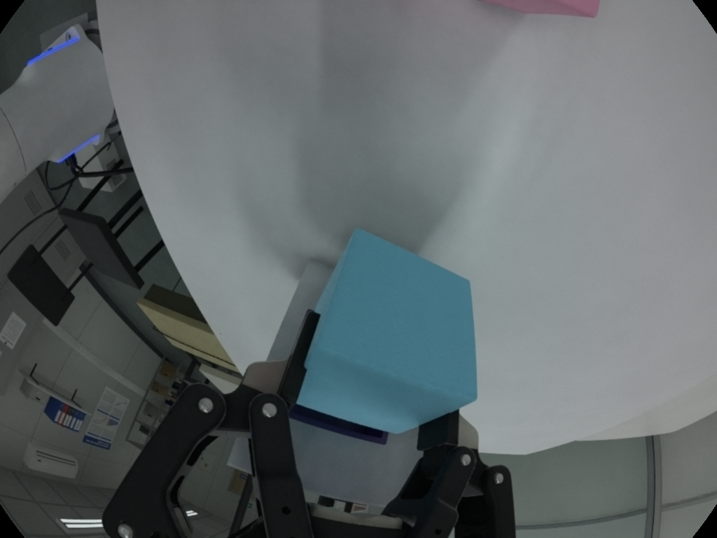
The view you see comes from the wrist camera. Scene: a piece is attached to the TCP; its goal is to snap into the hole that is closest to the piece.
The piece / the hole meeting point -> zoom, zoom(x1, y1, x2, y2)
zoom(200, 290, 420, 510)
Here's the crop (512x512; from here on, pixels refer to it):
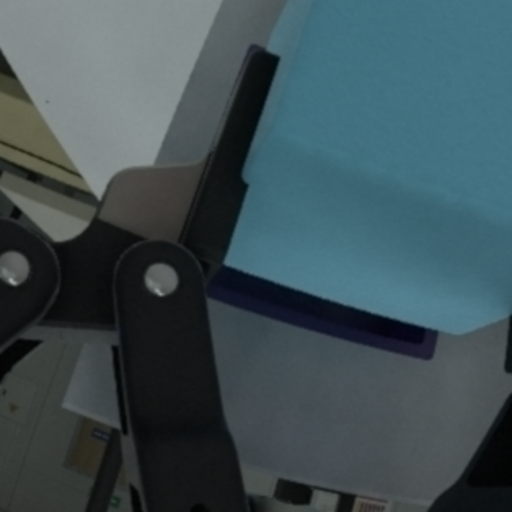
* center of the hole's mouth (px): [335, 199]
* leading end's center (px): [361, 177]
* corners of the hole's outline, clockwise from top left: [258, 57], [464, 131], [422, 346], [179, 272]
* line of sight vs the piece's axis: 31 deg
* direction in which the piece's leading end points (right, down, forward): [-0.37, 0.62, 0.69]
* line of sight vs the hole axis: 22 deg
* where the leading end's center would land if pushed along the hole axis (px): [336, 201]
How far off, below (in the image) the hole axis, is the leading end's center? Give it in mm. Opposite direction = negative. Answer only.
0.6
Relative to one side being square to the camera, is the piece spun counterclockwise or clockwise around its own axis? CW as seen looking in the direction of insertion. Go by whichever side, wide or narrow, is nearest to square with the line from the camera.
counterclockwise
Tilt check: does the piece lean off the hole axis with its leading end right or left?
left
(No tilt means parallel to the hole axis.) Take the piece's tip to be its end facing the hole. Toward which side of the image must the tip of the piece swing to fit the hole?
Right
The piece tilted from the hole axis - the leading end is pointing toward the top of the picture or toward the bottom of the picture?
down
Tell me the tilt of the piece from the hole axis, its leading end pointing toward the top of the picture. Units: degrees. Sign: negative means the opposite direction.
-5
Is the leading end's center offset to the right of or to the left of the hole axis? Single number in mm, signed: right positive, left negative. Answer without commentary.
0.1
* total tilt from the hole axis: 7 deg
